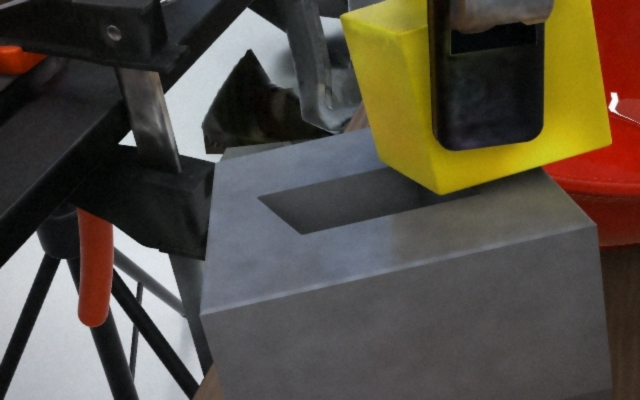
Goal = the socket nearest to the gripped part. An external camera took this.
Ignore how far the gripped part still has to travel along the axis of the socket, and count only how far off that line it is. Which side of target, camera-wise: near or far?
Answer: Far.
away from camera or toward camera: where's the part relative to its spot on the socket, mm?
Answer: away from camera, 4 mm
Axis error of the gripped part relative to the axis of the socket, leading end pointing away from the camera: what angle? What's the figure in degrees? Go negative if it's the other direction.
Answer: +4.9
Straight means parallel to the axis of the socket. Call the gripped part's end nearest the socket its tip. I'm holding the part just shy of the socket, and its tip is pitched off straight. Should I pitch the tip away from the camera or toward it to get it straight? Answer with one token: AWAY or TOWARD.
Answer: TOWARD
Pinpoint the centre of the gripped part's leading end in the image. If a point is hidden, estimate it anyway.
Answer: (489, 153)
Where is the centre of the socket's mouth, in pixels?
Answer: (361, 195)
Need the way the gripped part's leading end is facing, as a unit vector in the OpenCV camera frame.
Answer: [0.27, 0.85, 0.45]
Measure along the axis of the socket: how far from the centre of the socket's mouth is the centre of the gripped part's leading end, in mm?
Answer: 3 mm
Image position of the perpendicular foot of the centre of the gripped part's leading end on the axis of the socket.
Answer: (359, 183)
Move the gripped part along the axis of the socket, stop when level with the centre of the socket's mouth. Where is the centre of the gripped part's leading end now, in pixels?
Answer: (490, 165)
